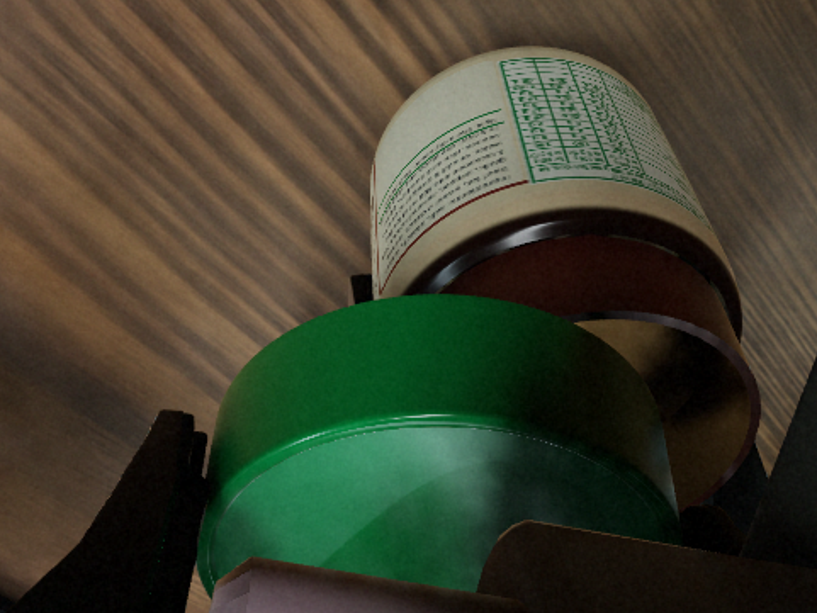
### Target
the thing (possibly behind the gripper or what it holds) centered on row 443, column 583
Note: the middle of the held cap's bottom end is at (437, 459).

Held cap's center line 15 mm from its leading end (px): (437, 542)
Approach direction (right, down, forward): [-0.06, -0.67, 0.74]
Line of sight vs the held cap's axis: 51 degrees
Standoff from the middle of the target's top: 9.7 mm
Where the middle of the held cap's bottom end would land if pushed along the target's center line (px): (432, 412)
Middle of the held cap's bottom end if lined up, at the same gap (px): (594, 489)
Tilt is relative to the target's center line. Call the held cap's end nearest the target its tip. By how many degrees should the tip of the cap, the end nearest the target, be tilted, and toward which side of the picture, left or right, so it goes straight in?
5° to the left
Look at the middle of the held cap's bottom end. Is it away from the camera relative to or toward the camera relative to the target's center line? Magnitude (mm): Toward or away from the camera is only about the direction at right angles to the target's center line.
14.0 mm toward
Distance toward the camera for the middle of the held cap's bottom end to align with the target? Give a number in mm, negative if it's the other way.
-14.0
